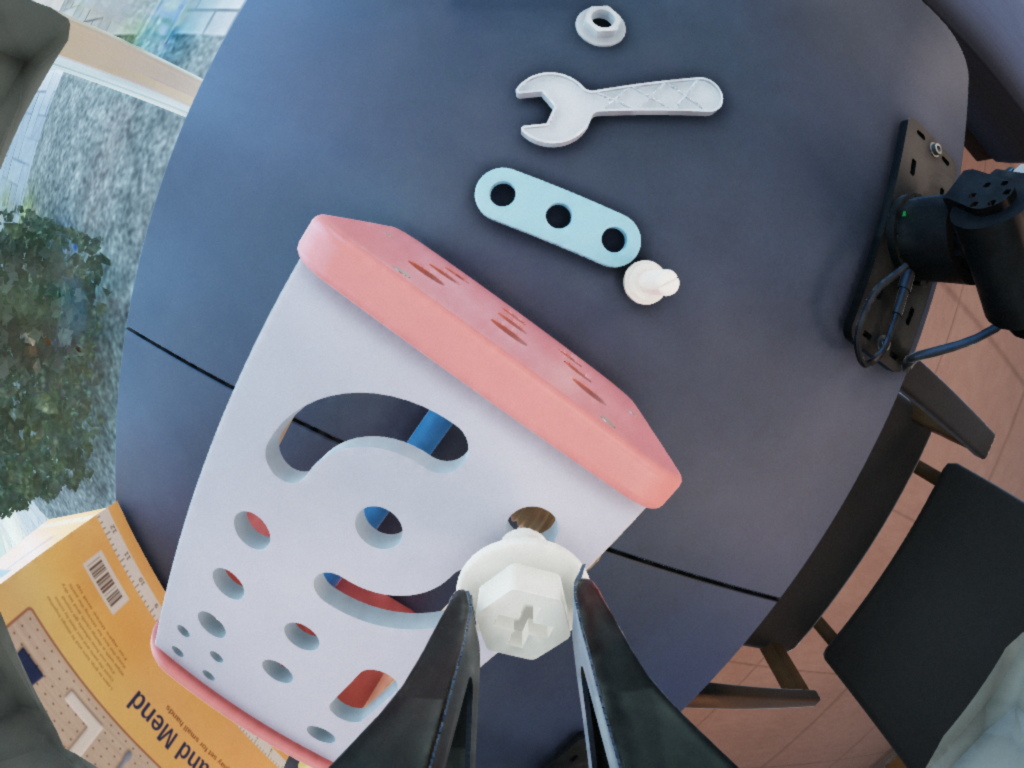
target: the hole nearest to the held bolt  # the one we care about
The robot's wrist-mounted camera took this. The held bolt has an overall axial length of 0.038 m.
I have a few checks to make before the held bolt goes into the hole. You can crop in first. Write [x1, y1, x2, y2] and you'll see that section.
[430, 480, 620, 670]
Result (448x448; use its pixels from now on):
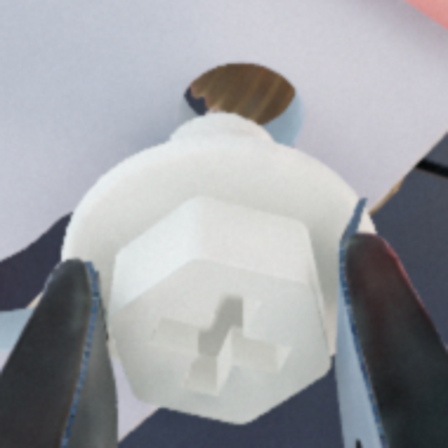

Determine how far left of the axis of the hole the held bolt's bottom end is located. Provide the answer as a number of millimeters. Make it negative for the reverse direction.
2.8

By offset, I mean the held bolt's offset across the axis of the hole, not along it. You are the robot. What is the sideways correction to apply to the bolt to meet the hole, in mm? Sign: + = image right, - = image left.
+2.8 mm

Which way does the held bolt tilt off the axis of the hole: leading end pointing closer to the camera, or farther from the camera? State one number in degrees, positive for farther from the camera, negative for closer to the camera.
3

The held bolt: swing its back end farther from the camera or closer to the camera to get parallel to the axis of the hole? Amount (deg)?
Farther, 3 degrees

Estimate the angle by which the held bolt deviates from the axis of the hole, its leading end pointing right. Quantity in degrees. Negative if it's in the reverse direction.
-1

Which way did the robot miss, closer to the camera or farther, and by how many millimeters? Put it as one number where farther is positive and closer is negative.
+4.5 mm

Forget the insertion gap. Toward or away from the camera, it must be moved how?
Toward the camera

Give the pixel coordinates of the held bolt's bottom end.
[217, 153]

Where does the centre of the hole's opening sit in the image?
[240, 116]

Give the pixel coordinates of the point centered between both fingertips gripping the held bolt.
[221, 283]

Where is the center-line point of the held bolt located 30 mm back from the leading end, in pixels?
[216, 297]

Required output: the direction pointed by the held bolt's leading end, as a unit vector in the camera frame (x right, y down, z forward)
[0.02, -0.17, 0.99]

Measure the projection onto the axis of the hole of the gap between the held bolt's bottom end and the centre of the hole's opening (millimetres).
1.6 mm

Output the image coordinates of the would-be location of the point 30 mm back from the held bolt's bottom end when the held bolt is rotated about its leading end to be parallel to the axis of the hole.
[213, 310]

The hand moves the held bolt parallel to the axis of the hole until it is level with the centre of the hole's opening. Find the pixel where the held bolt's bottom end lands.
[218, 146]
